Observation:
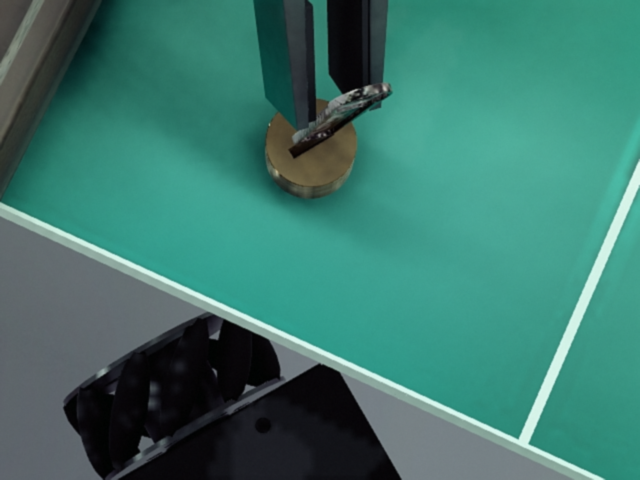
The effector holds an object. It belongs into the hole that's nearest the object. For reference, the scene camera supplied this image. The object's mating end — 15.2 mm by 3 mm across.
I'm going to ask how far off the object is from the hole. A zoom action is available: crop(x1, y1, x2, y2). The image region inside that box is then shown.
crop(260, 60, 380, 180)
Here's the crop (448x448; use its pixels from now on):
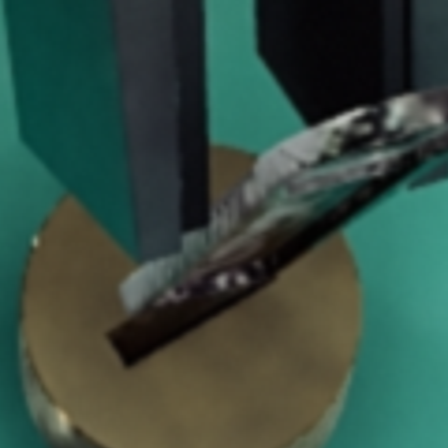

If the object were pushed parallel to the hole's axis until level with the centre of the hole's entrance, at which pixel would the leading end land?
(194, 302)

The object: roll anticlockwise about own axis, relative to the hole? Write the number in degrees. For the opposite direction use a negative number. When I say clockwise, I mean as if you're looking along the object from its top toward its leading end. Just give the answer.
-13

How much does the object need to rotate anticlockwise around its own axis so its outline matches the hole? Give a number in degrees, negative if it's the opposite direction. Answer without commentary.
13

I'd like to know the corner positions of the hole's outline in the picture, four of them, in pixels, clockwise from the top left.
(104, 333), (256, 244), (278, 279), (126, 369)

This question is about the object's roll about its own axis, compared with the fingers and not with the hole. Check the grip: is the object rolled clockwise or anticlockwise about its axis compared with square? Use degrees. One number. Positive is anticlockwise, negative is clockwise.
-1

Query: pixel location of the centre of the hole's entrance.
(191, 306)

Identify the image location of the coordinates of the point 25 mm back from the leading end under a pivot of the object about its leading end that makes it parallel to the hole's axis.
(206, 212)

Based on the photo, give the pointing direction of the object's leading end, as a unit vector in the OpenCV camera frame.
[-0.32, 0.18, 0.93]

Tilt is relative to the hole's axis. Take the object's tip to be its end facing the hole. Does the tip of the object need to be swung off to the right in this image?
Yes.

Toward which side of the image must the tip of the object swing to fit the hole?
Right

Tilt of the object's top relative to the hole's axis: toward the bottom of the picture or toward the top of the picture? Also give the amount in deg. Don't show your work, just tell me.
1 degree up

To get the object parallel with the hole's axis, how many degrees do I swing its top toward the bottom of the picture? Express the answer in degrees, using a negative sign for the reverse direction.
1

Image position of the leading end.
(197, 281)
